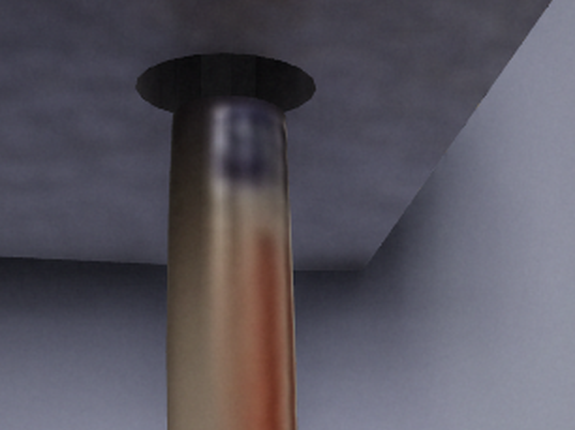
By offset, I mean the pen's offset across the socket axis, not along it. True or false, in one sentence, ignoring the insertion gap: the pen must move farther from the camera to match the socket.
True, it must move farther from the camera.
